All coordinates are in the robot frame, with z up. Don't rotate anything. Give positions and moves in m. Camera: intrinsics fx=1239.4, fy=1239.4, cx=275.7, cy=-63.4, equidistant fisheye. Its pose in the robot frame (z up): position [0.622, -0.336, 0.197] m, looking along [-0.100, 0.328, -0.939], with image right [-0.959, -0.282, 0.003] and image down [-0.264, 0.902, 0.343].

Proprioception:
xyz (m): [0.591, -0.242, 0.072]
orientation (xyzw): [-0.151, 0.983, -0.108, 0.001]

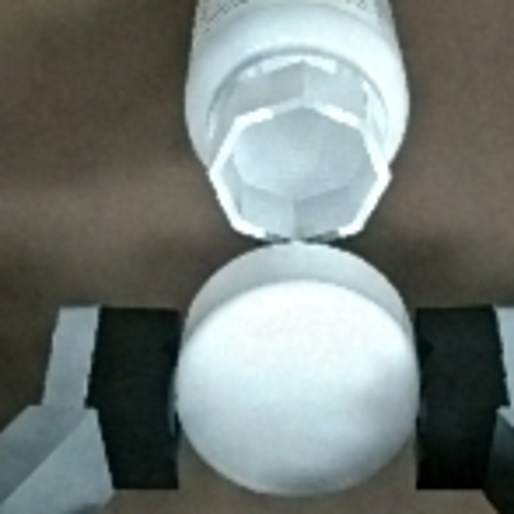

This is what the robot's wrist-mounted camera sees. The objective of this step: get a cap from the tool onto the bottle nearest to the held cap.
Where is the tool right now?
[0.591, -0.242, 0.072]

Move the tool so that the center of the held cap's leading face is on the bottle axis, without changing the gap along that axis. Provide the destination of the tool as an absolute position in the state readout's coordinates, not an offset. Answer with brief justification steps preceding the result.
Now at [0.591, -0.242, 0.072]
Move by [0.004, -0.015, 0.000]
x: 0.591 + 0.004 = 0.595
y: -0.242 - 0.015 = -0.257
z: 0.072 + 0.000 = 0.072
=> [0.595, -0.257, 0.072]

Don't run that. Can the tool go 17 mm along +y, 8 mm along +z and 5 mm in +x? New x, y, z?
[0.596, -0.225, 0.080]
